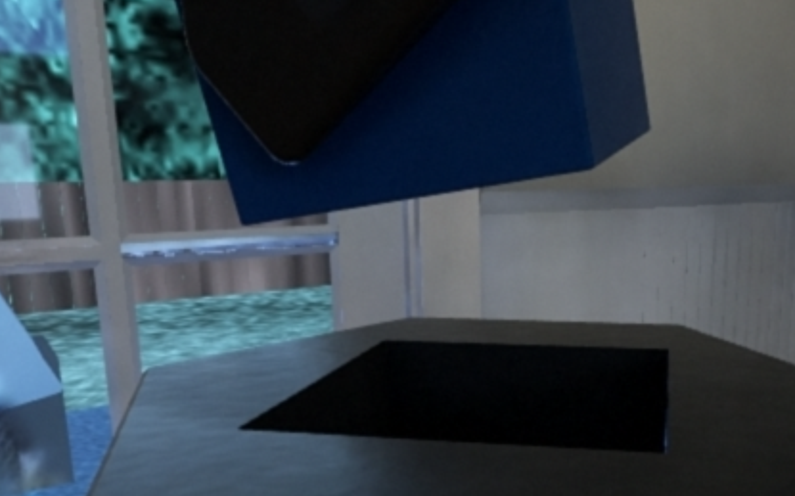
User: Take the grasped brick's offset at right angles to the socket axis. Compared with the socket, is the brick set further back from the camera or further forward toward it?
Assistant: Further back
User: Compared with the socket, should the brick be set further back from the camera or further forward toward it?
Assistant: Further forward
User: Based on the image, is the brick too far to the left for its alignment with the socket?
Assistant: Yes
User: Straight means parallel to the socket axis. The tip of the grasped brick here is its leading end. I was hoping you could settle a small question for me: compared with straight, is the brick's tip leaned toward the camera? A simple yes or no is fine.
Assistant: No
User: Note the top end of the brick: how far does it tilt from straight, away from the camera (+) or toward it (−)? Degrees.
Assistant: -4°
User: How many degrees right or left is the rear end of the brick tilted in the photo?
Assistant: 11° left.
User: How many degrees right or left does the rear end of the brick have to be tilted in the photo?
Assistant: 11° right.
